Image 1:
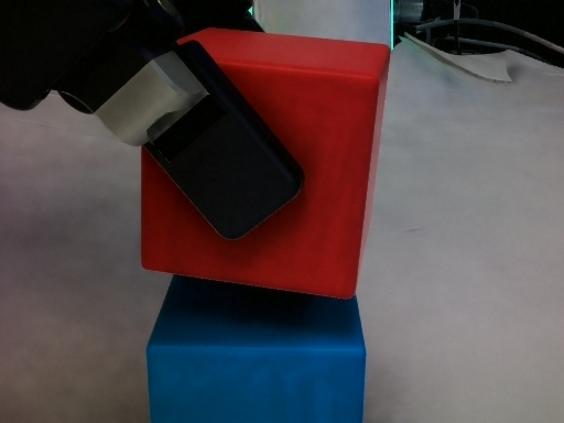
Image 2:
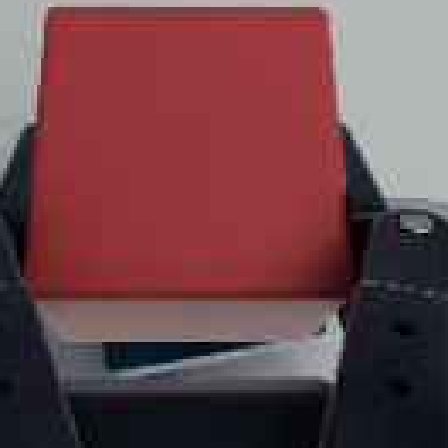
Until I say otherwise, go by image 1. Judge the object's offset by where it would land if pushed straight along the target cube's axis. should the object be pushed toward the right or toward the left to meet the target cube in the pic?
toward the left

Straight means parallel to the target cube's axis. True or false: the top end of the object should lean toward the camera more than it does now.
False

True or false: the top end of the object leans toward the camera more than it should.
True

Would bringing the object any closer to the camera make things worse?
No

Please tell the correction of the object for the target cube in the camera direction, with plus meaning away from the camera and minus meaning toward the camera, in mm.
-2.7 mm

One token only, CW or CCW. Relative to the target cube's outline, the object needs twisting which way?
CCW

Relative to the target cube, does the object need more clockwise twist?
No.

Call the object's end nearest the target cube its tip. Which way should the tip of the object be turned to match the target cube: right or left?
Right

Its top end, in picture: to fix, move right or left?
left

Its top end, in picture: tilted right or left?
right
